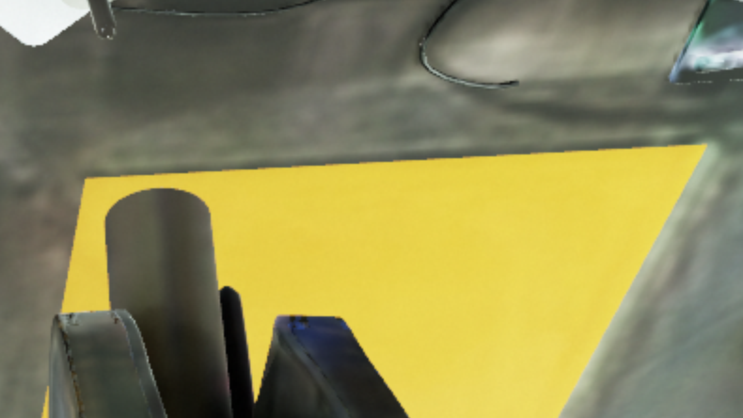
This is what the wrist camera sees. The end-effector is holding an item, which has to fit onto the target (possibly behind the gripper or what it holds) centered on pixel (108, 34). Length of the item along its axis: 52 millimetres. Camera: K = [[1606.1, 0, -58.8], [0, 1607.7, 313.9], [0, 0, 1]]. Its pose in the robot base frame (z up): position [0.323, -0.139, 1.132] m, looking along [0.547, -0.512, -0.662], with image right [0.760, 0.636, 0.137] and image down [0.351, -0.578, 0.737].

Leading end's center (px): (156,217)
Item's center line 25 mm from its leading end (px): (174,404)
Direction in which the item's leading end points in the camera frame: [0.00, -0.84, 0.54]
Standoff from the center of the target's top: 29.4 mm
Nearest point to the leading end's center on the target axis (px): (160,193)
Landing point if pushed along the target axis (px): (105,59)
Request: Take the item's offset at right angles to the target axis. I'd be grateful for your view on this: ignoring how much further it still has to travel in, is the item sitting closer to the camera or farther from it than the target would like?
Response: farther
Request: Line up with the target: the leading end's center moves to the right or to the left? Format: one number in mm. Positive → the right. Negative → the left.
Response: 1.3
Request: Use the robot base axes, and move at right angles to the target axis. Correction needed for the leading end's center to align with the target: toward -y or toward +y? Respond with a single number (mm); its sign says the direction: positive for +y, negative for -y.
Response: 3.1
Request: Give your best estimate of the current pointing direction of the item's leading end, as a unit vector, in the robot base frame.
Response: [-0.01, 0.21, -0.98]
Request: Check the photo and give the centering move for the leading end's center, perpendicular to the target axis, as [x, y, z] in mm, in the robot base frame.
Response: [-2.5, 3.1, 0.0]
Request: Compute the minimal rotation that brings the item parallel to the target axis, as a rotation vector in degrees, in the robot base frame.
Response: [-12, 0, 0]
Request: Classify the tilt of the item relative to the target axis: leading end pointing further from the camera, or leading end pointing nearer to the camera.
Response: Nearer
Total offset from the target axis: 4.0 mm
